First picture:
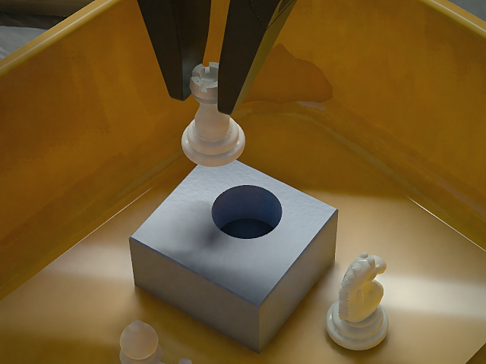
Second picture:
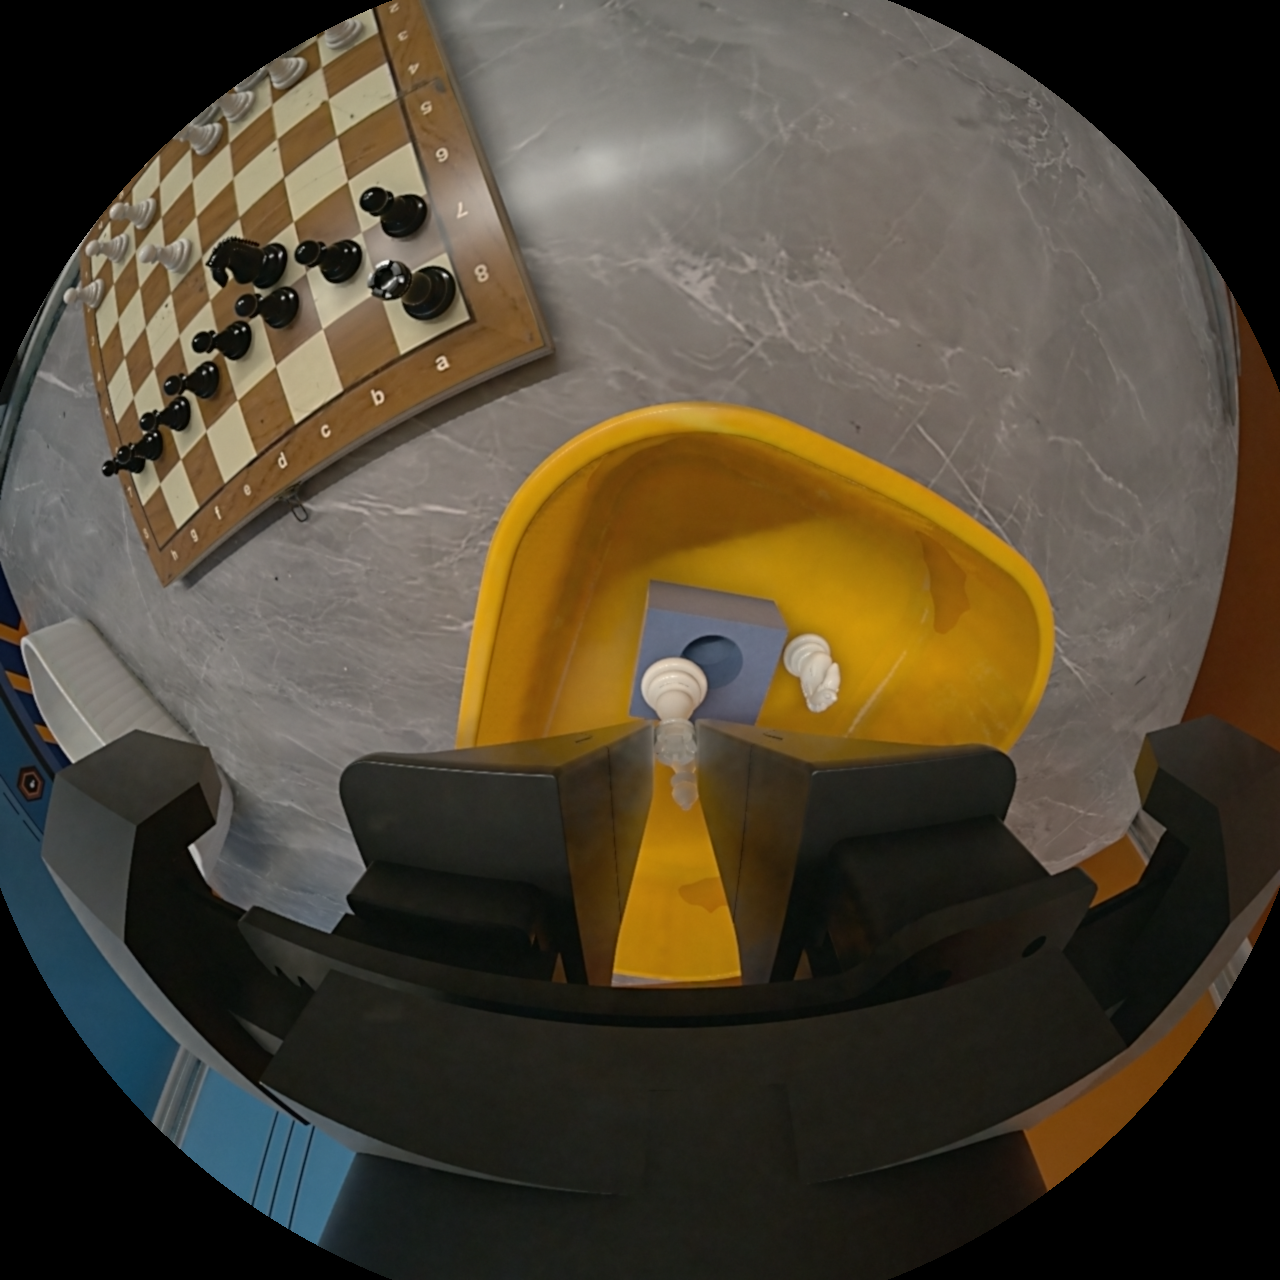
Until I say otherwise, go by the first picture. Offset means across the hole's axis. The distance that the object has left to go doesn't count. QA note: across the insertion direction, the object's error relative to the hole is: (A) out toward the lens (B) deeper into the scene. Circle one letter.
B
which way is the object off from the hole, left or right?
left
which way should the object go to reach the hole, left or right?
right
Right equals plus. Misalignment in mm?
-9.3 mm
